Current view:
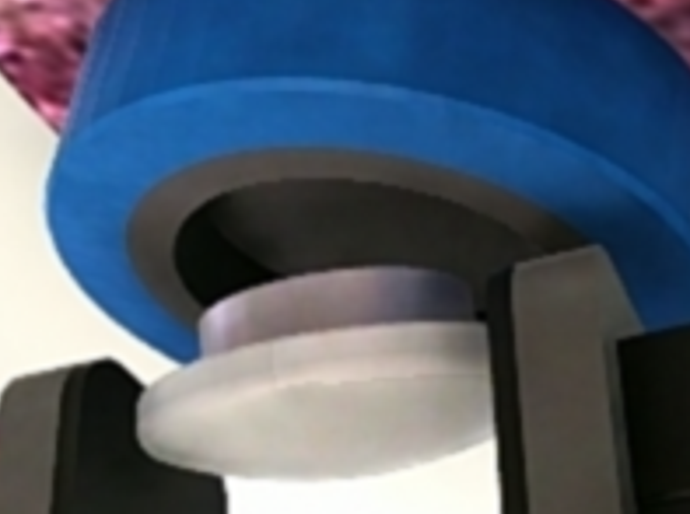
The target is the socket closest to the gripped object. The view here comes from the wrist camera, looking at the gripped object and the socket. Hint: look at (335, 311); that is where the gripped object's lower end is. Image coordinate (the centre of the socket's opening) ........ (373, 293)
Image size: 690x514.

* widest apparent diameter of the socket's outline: 412 px
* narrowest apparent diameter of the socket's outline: 195 px
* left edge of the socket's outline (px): (172, 252)
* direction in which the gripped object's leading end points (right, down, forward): [-0.12, -0.97, 0.20]
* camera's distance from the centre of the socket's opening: 11.8 cm
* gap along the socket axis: 4.6 mm
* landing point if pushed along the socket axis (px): (346, 255)

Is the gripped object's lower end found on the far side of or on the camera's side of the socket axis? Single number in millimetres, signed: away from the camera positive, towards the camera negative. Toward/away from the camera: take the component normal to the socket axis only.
-4.9

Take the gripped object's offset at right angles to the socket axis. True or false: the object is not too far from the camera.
True

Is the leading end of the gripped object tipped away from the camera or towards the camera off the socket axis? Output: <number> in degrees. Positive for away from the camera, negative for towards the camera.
-10.9

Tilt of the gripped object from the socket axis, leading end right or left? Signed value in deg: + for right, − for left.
-18.6
